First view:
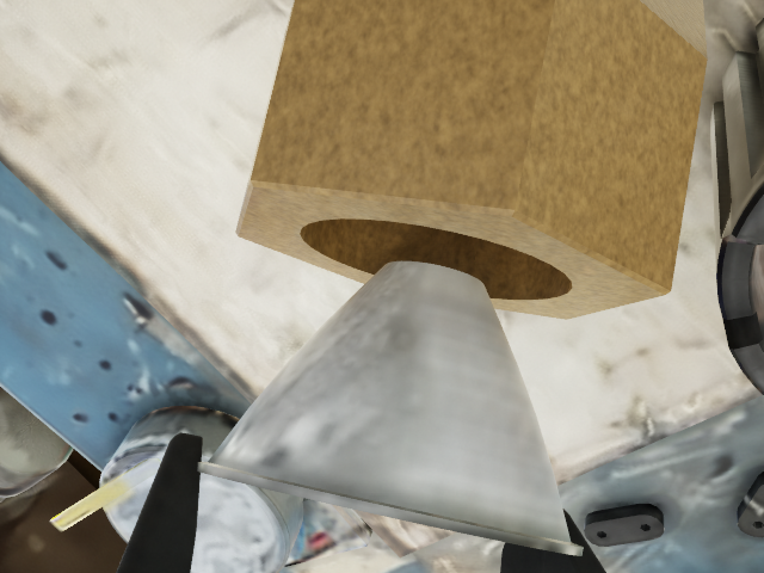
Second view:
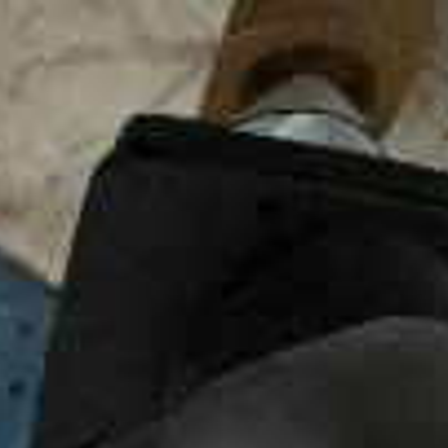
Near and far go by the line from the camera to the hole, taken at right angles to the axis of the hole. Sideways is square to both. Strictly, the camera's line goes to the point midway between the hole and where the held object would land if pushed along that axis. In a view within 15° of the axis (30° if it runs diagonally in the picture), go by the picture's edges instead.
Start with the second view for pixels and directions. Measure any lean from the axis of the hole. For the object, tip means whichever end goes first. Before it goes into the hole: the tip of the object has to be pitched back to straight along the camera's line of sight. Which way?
Toward the lens
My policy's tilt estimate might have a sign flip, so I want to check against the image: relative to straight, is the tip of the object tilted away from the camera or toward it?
The tip is tilted away from the camera.
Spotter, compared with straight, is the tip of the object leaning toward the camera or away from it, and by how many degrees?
Away from the camera, 1.8°
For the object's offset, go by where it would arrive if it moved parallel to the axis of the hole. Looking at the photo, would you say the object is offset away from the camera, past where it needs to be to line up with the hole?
No
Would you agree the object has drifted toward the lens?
Yes
